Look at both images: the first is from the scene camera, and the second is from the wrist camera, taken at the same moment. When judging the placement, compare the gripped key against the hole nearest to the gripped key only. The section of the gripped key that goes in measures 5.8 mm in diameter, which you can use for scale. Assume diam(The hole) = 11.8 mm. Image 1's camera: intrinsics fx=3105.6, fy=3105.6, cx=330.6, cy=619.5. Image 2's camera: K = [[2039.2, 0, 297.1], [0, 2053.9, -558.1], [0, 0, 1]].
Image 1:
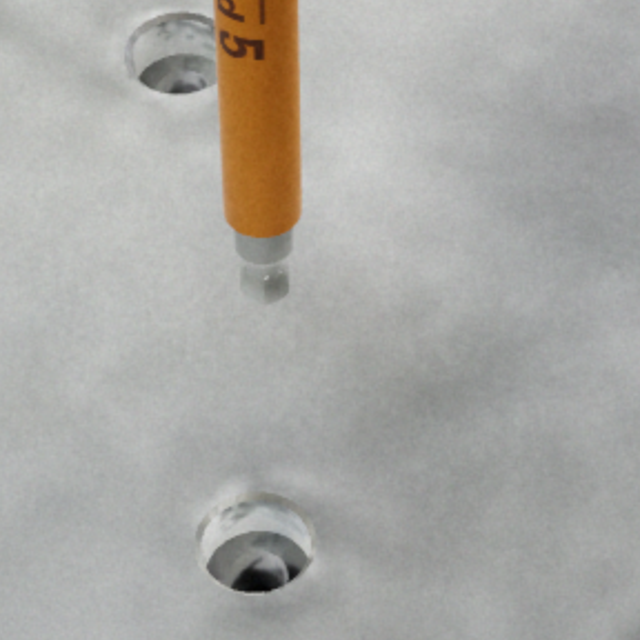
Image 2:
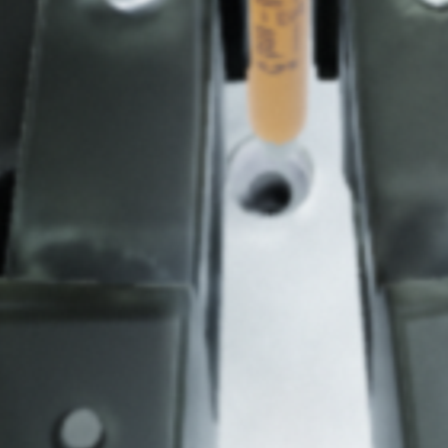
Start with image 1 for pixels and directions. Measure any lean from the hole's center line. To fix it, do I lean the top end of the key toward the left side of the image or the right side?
Left side
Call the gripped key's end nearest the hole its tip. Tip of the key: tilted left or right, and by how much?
Left by 1.9°
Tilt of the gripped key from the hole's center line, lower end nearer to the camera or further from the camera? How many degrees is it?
Nearer, 4.7 degrees
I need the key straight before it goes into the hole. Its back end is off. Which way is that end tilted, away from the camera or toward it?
Away from the camera.
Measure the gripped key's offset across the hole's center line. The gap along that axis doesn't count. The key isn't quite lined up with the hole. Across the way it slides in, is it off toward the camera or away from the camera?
away
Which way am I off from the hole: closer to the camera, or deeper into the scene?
Deeper into the scene.
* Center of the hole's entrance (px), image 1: (255, 543)
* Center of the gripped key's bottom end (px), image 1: (265, 291)
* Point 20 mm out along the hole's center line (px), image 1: (245, 434)
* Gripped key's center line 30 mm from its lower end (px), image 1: (258, 68)
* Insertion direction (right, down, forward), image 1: [0.03, 0.53, 0.85]
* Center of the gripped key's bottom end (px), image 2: (278, 145)
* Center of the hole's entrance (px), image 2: (269, 174)
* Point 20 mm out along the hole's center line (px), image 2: (265, 111)
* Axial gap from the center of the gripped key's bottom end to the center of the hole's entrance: 31.0 mm
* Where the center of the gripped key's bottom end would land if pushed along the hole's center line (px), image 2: (282, 241)
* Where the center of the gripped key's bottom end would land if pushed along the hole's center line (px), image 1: (278, 468)
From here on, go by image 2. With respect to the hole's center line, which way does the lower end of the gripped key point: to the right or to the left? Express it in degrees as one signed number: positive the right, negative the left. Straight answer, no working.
-0.4
